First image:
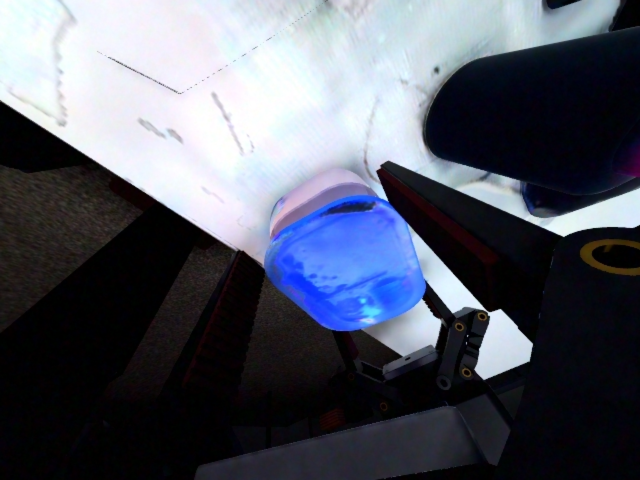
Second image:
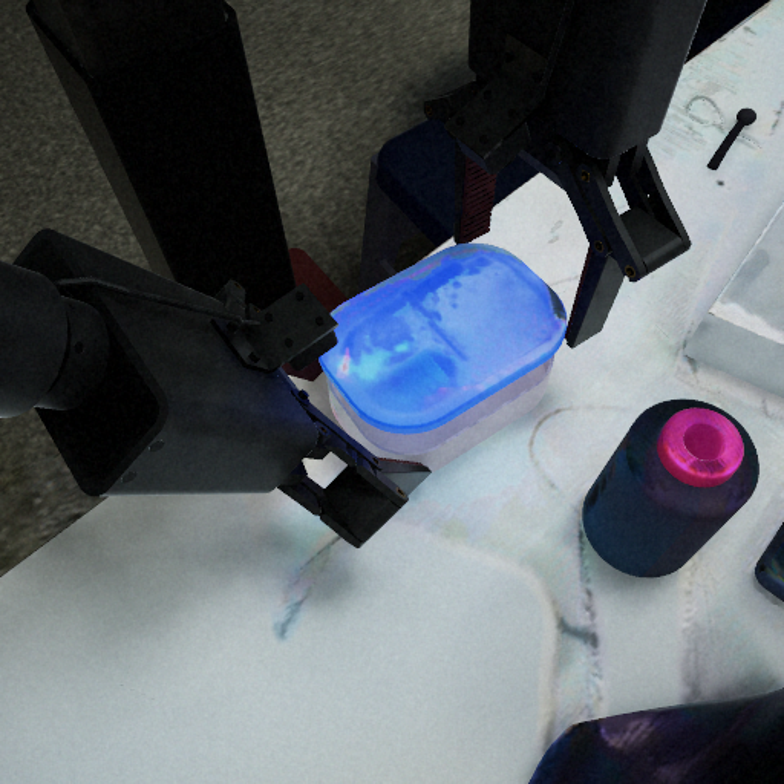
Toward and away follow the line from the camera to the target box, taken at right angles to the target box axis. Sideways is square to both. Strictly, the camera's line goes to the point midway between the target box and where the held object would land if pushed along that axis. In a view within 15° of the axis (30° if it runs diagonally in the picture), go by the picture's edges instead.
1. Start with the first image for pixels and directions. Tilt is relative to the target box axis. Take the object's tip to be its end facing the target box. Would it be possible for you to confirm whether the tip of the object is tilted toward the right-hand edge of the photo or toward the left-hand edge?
It is tilted toward the right-hand edge.
